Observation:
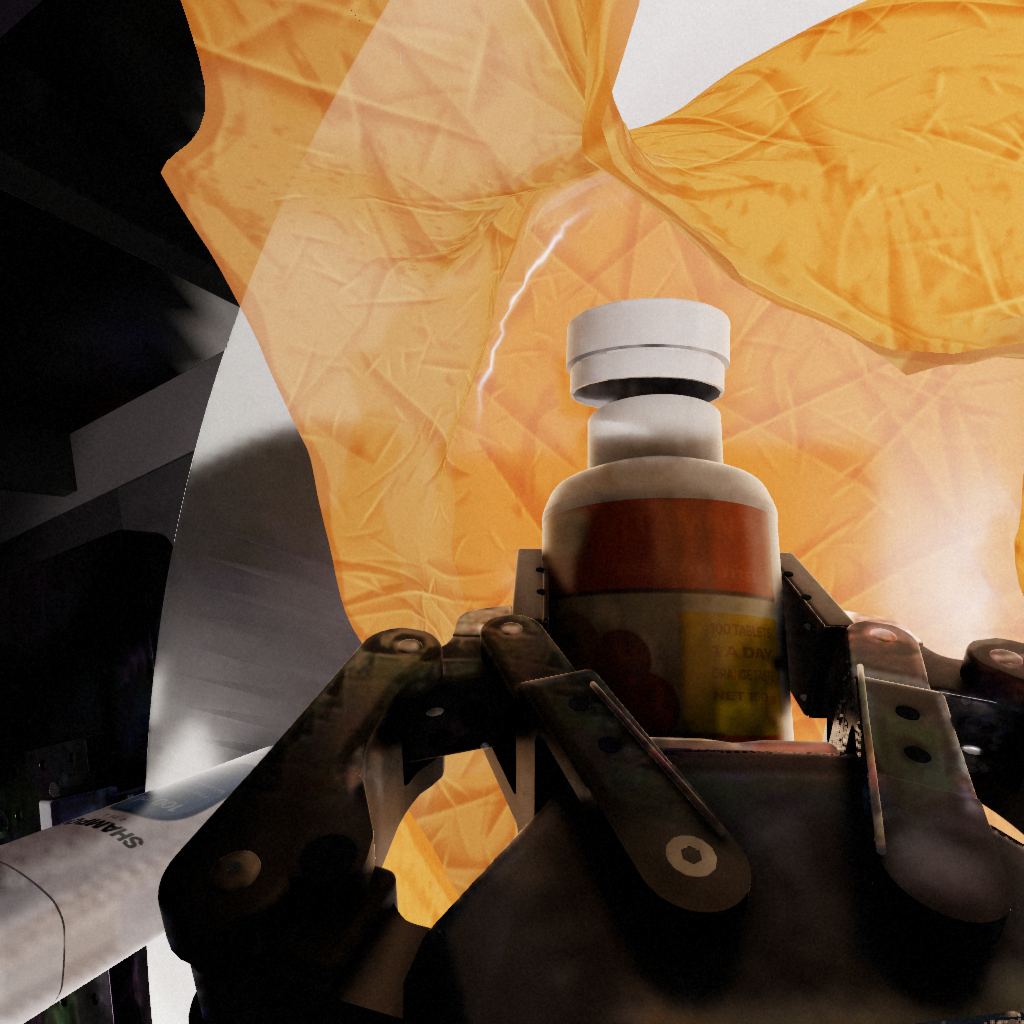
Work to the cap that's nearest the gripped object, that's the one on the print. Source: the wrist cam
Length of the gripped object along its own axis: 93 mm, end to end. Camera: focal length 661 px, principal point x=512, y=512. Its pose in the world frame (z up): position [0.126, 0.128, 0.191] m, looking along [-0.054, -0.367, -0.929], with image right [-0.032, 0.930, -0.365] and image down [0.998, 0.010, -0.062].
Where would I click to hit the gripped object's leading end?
x=652, y=422
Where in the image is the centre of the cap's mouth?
x=645, y=395
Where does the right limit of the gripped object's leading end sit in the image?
x=720, y=419
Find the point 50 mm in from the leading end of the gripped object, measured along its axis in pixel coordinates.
x=658, y=621
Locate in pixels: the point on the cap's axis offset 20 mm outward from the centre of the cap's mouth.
x=643, y=476
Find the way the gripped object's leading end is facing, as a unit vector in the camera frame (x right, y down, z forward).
[0.03, -0.96, 0.27]
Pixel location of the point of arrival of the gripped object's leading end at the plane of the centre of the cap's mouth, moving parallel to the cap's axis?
x=653, y=399
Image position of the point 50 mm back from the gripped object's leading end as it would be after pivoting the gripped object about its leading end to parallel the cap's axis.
x=648, y=621
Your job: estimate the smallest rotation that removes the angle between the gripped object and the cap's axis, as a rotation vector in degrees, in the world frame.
[0, 12, -4]
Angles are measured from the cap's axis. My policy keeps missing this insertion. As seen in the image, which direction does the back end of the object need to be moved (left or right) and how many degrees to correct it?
Left, 2 degrees
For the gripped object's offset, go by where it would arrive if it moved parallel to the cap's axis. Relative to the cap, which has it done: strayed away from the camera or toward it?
away
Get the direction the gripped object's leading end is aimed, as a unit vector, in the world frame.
[-0.98, -0.08, -0.20]
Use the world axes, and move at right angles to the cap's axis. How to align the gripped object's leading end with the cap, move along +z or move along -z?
+z
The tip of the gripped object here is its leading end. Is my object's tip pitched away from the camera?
Yes.
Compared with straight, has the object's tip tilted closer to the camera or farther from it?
Farther from the camera.
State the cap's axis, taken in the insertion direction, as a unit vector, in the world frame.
[-1.00, 0.00, 0.00]
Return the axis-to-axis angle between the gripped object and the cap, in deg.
12°
